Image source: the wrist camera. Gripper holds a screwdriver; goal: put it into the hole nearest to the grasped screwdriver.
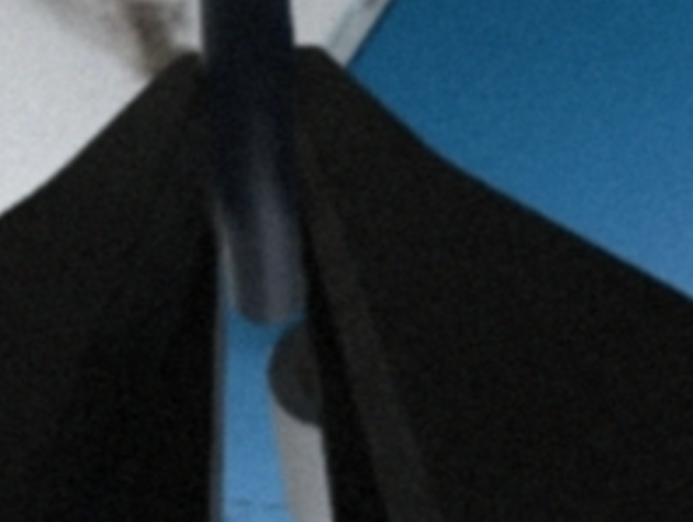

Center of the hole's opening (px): (335, 368)
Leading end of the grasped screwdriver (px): (268, 300)
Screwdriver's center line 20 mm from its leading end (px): (259, 189)
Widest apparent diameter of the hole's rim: 81 px
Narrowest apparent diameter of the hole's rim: 70 px
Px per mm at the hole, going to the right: 8.3
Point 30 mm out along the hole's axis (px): (332, 225)
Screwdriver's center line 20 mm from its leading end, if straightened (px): (255, 193)
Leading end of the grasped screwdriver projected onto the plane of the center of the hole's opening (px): (274, 345)
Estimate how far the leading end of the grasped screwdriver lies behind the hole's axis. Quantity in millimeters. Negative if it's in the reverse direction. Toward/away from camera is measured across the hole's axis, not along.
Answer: 4
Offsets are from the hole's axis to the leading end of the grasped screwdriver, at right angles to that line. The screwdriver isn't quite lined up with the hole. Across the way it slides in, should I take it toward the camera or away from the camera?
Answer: toward
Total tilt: 2 degrees
